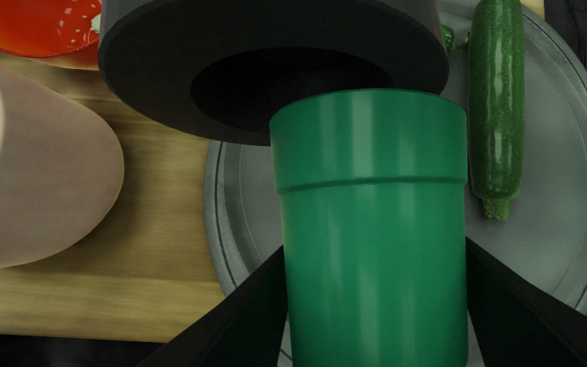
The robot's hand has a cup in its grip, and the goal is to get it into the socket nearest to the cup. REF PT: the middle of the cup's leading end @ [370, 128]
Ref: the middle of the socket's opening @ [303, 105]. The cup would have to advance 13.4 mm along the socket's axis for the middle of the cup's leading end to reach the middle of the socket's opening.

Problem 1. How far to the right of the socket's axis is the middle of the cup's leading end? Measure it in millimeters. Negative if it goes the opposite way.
25.2
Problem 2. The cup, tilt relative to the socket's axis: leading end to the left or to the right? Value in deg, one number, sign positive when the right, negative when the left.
4
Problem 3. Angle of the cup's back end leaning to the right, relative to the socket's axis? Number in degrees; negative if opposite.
-4
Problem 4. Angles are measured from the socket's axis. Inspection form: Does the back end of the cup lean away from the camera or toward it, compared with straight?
The back end leans 2° away from the camera.
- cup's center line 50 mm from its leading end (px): [376, 258]
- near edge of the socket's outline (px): [282, 46]
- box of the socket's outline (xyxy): [190, 47, 395, 135]
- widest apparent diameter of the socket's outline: 206 px
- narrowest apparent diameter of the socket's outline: 88 px
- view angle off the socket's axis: 65 degrees
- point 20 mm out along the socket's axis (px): [307, 152]
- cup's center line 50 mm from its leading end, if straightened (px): [387, 257]
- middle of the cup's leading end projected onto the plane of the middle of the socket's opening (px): [365, 98]
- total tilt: 5 degrees
